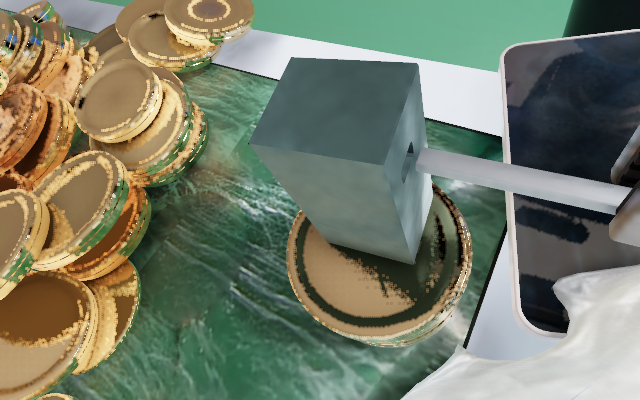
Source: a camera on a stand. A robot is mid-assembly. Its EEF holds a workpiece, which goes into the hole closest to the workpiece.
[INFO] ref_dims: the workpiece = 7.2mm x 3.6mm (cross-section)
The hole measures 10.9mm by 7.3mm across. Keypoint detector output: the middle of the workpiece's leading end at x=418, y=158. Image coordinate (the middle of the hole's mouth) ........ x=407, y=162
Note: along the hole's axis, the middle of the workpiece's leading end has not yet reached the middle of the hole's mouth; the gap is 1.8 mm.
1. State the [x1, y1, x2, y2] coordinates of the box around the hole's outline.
[400, 138, 414, 186]
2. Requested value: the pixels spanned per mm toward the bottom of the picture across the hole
3.7
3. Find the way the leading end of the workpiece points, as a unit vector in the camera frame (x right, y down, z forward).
[-0.90, -0.25, 0.37]
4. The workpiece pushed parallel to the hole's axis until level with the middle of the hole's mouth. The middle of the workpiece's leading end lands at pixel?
x=412, y=157
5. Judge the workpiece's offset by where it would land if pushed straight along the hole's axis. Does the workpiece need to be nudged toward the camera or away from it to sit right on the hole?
Toward it
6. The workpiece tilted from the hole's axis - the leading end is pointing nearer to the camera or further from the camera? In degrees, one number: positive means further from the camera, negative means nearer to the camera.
-3
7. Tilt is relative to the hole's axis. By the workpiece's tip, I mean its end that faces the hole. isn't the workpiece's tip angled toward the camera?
yes
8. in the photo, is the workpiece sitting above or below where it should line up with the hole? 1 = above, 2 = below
1
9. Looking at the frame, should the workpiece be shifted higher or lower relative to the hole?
Lower
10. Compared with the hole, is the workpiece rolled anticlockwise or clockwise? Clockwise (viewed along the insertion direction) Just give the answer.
Clockwise
